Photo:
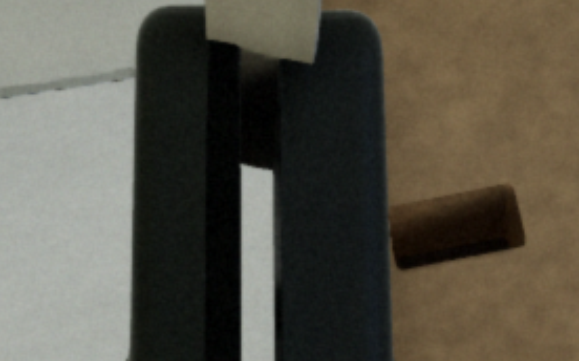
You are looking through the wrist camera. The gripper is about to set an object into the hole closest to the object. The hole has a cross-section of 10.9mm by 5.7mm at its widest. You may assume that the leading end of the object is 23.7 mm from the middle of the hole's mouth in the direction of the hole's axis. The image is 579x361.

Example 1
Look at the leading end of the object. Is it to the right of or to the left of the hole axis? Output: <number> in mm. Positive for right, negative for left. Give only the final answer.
-14
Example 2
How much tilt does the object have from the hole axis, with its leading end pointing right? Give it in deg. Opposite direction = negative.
-6
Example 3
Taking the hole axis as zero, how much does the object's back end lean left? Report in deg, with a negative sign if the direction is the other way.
-6
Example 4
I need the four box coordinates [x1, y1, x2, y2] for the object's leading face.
[218, 143, 298, 176]
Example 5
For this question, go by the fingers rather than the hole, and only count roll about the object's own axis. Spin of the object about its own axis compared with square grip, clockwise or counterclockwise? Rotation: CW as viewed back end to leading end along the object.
Clockwise
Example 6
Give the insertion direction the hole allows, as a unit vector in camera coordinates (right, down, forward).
[0.15, 0.32, 0.94]
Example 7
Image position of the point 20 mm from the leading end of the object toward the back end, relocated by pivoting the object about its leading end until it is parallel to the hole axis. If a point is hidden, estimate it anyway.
[224, 48]
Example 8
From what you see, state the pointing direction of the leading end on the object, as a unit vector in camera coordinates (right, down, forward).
[0.03, 0.32, 0.95]
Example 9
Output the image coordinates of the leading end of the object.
[258, 160]
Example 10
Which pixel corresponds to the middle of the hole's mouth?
[454, 226]
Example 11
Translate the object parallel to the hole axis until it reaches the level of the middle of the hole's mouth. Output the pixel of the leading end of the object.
[288, 255]
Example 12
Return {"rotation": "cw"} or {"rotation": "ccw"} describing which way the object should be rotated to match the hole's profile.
{"rotation": "ccw"}
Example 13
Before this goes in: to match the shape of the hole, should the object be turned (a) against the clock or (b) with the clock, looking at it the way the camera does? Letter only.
a
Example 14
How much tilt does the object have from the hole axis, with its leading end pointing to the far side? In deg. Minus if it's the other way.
1
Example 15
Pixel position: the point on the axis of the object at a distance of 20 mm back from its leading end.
[261, 49]
